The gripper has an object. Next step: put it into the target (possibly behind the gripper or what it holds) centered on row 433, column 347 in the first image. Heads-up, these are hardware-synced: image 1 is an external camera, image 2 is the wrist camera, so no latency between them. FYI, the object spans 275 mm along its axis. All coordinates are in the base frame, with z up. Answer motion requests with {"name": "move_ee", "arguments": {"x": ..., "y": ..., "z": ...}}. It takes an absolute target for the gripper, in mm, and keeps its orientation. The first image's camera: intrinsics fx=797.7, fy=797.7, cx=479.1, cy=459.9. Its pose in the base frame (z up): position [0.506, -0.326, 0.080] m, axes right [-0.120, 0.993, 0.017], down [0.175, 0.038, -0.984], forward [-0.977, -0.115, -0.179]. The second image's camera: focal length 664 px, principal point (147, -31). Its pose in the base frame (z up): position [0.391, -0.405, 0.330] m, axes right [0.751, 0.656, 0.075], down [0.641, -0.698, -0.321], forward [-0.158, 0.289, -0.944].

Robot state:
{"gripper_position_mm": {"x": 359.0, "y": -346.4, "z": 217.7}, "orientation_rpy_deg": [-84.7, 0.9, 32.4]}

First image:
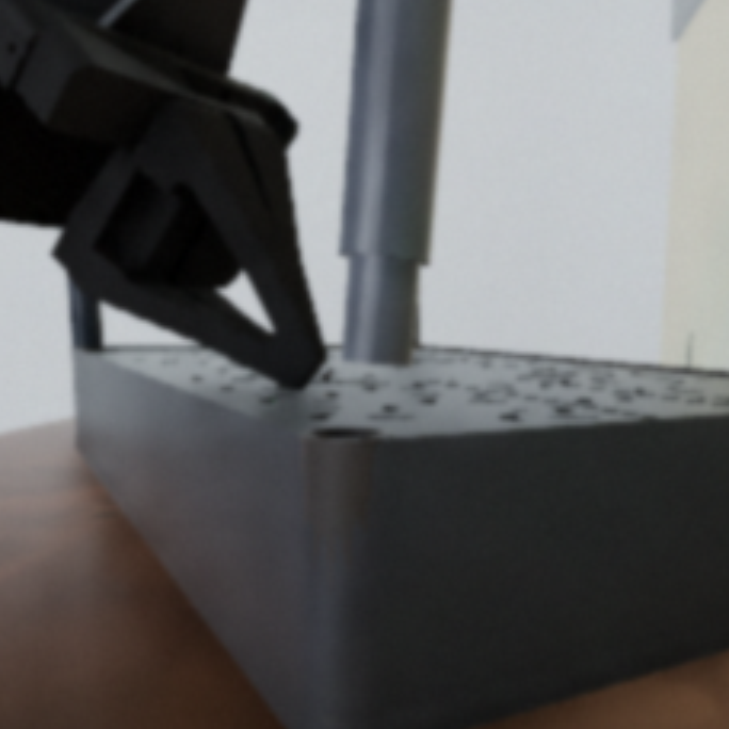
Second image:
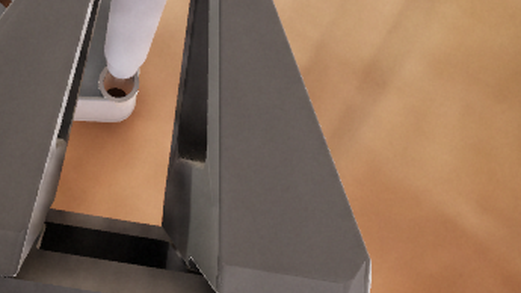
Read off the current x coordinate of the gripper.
359.0
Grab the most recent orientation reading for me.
[-84.7, 0.9, 32.4]
